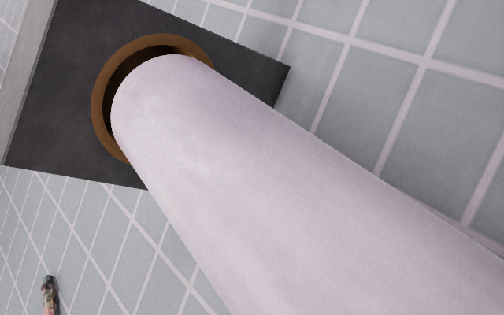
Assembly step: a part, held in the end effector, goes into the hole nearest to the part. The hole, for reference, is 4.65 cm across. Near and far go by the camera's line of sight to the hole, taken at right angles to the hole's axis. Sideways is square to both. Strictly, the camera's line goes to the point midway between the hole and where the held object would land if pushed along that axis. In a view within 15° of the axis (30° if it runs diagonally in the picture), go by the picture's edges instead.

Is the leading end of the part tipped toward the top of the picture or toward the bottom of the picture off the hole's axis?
up
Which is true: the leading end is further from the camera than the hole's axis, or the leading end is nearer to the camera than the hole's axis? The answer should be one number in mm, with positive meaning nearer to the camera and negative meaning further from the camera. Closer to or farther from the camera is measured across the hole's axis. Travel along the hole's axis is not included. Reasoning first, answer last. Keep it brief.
Leading end at (169, 112), hole at (159, 103)
Gap along the axis ≈ 10.4 mm
Pushed straight in, it lands at (158, 104)
Its miss has a component of 0.6 px nearer to the camera
Scale that way ≈ 2.21 px/mm
Offset = 0.6 / 2.21 = 0.3 mm
Answer: +0.3
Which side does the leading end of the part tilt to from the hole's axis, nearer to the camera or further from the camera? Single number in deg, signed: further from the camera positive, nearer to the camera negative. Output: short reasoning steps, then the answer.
Leading end at (169, 112)
50 mm back along its center line: (222, 165)
If it were straight, that would be at (239, 161)
The difference has a component of 10.6 px nearer to the camera
At about 2.46 px/mm, that's 10.6 / 2.46 = 4.3 mm
Its rear end leans asin(4.3 / 50) = 5° that way, so its leading end points further from the camera
Answer: +5
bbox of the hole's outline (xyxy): [102, 44, 209, 157]
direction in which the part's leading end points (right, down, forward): [-0.45, -0.39, 0.80]
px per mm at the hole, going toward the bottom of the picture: 2.5
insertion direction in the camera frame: [-0.56, -0.37, 0.74]
